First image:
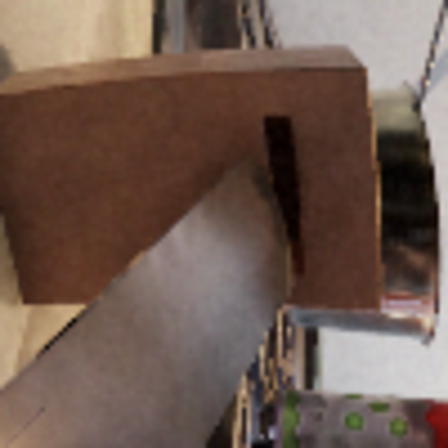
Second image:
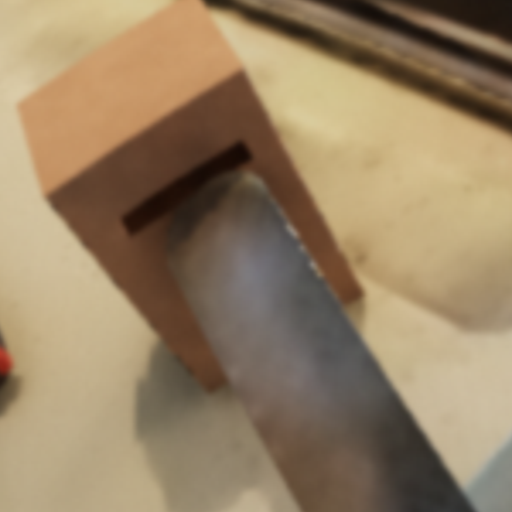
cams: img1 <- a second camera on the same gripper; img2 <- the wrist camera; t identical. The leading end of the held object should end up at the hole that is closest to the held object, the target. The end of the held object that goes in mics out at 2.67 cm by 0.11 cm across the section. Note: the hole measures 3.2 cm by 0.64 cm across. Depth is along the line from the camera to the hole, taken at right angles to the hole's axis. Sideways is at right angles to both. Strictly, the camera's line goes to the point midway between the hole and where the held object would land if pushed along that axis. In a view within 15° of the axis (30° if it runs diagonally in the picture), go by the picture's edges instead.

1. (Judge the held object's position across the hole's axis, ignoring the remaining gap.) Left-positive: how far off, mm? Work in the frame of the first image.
1.5 mm

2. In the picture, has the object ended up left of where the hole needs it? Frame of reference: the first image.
Yes

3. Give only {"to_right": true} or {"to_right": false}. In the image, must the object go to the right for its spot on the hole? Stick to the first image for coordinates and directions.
{"to_right": true}

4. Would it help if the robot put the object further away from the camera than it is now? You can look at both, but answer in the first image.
No

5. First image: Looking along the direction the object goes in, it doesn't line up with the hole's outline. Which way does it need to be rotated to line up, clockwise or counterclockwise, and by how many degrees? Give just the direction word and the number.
clockwise 14

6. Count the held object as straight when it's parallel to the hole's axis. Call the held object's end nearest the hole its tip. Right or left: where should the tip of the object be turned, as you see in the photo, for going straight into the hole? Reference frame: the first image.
left

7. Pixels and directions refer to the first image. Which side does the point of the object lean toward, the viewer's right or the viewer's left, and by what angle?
The viewer's right, 11°

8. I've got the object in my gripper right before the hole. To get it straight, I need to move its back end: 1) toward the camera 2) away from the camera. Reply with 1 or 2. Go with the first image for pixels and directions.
1

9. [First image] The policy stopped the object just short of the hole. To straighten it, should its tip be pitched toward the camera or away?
Its tip should be pitched away from the camera.

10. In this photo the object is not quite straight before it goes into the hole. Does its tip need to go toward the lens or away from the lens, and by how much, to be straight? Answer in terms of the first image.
Away from the lens, 2°
